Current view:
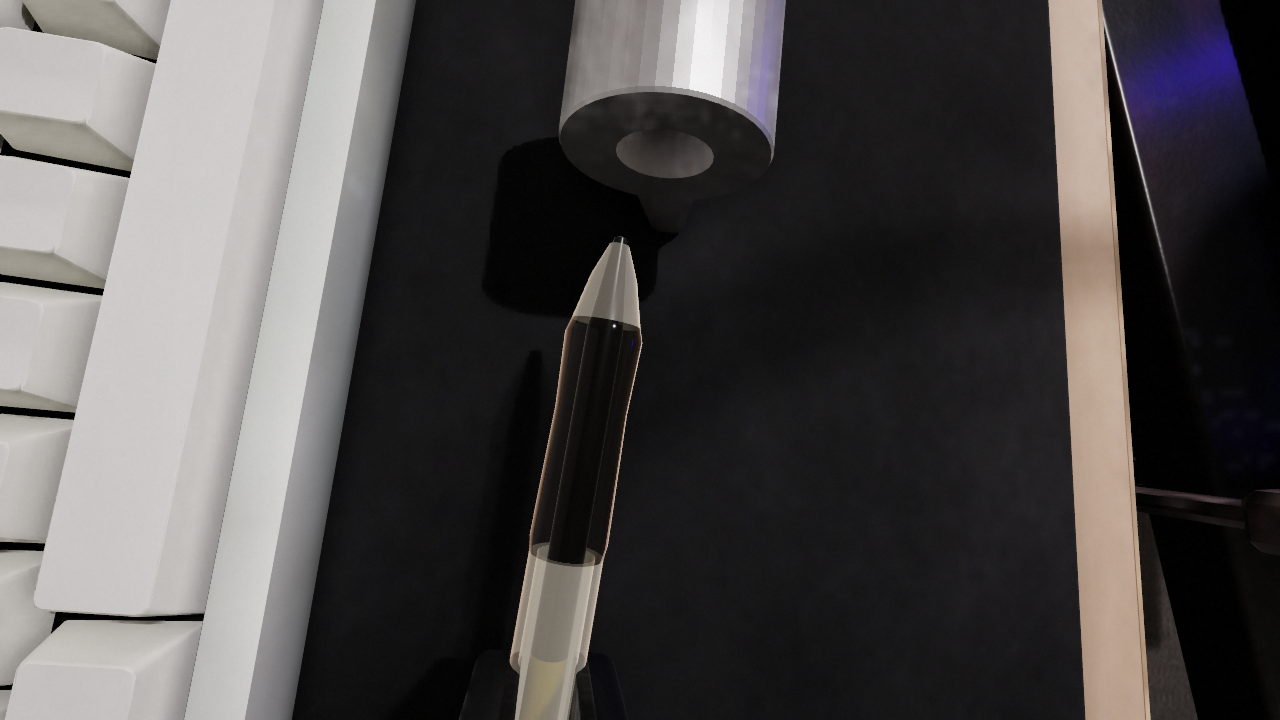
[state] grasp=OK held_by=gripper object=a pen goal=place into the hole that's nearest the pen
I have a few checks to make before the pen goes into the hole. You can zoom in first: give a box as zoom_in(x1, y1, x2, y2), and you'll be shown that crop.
zoom_in(350, 10, 820, 480)
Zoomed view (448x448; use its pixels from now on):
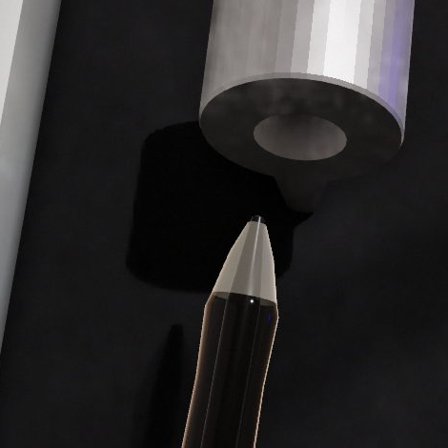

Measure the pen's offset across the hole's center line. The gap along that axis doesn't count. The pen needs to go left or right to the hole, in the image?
Right

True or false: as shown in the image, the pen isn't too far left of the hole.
False

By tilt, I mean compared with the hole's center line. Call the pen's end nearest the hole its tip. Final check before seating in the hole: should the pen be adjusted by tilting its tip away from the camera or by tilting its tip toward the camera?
It should be adjusted by tilting its tip 2° away from the camera.

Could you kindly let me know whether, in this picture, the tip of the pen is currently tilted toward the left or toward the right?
The tip is tilted toward the right.

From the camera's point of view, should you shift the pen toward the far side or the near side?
The far side

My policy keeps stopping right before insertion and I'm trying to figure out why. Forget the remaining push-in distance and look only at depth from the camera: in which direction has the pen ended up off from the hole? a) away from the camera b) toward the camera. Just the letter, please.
b
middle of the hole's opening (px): [299, 139]
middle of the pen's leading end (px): [258, 215]
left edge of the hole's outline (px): [253, 133]
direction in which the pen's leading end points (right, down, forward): [0.16, -0.98, 0.08]
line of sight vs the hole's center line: 63 degrees
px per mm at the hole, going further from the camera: 3.0
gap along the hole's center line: 13.9 mm
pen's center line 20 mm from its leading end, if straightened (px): [244, 340]
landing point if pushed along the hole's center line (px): [267, 132]
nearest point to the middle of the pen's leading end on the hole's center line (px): [291, 220]
